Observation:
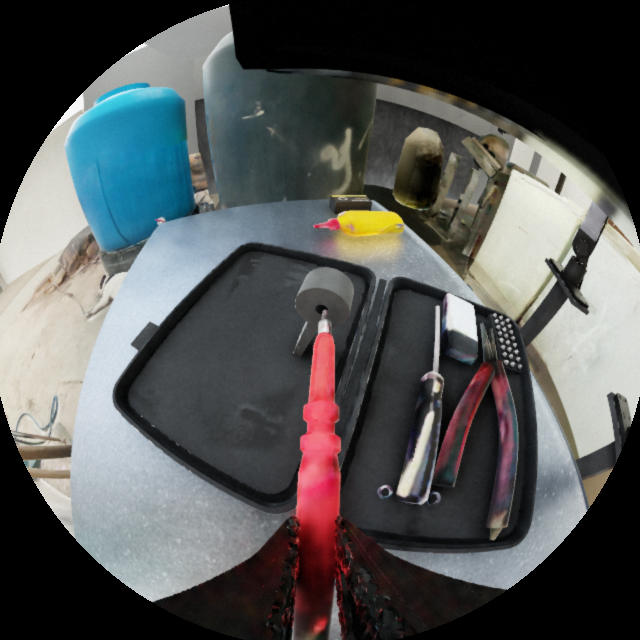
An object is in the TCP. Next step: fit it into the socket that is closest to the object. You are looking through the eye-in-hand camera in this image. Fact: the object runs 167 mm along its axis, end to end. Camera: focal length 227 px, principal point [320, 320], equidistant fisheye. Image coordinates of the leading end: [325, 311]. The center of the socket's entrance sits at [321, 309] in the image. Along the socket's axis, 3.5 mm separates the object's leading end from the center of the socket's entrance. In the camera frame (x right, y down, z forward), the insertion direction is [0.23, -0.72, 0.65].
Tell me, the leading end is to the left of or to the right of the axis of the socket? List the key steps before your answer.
Leading end at [325, 311], socket at [321, 309]
Gap along the axis ≈ 3.5 mm
Pushed straight in, it lands at [326, 307]
Its miss has a component of 4.0 px right
Scale that way ≈ 1.78 px/mm
Offset = 4.0 / 1.78 = 2.2 mm
Answer: right
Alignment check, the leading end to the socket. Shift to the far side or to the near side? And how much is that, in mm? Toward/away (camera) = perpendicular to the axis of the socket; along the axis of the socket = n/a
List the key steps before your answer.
Leading end at [325, 311], socket at [321, 309]
Gap along the axis ≈ 3.5 mm
Pushed straight in, it lands at [326, 307]
Its miss has a component of 4.0 px to the near side
Scale that way ≈ 1.24 px/mm
Offset = 4.0 / 1.24 = 3.2 mm
Answer: 3.2 mm to the far side
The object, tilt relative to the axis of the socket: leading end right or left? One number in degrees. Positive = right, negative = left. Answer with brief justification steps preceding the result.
Leading end at [325, 311]
50 mm back along its center line: [322, 398]
If it were straight, that would be at [299, 395]
The difference has a component of 23.0 px right
At about 2.39 px/mm, that's 23.0 / 2.39 = 9.6 mm
Its rear end leans asin(9.6 / 50) = 11° that way, so its leading end points left
Answer: -11
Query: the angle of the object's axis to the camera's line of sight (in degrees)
46
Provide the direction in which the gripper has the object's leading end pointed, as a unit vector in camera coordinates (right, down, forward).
[0.04, -0.75, 0.66]
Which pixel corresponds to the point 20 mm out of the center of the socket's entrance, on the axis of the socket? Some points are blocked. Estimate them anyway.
[312, 336]
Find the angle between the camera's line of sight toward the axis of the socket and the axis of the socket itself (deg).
47
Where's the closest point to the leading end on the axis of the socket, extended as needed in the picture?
[320, 314]
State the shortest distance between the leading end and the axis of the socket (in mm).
4.0
